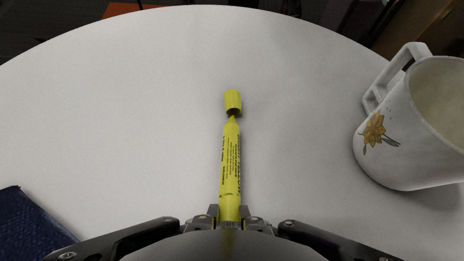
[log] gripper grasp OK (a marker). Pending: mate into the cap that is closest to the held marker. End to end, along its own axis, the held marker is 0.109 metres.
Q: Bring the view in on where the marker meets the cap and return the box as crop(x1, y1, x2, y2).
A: crop(190, 80, 290, 180)
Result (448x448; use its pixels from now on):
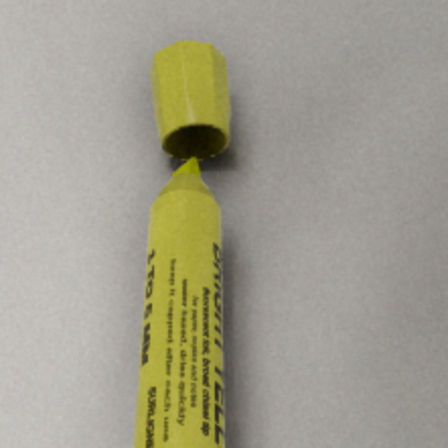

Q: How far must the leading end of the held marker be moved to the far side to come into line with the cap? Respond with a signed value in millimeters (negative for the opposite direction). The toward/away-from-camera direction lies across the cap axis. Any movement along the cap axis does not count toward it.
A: 0.0

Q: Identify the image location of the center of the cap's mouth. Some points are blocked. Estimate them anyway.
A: (195, 142)

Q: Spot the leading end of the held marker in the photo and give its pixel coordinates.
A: (188, 160)

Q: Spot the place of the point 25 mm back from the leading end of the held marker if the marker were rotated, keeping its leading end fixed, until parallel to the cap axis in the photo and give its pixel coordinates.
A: (198, 255)

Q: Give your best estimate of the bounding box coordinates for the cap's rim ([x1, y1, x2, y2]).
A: [164, 125, 226, 159]

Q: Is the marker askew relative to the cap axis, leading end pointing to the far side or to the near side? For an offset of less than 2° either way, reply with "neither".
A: Far side

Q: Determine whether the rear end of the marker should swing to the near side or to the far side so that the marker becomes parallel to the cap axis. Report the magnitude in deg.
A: Far side, 11.4°

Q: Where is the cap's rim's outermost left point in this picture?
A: (164, 146)

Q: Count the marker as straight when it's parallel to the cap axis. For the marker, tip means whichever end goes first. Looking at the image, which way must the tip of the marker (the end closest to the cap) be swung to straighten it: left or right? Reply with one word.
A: left

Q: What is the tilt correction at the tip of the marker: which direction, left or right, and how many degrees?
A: Left, 5.2°

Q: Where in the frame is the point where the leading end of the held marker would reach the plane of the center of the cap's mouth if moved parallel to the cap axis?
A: (187, 143)

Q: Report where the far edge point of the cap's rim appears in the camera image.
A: (197, 159)

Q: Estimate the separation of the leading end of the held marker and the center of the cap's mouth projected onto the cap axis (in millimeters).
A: 4.5 mm

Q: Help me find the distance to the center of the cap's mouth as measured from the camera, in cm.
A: 23.1 cm

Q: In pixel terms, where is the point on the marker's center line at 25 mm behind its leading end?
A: (186, 244)
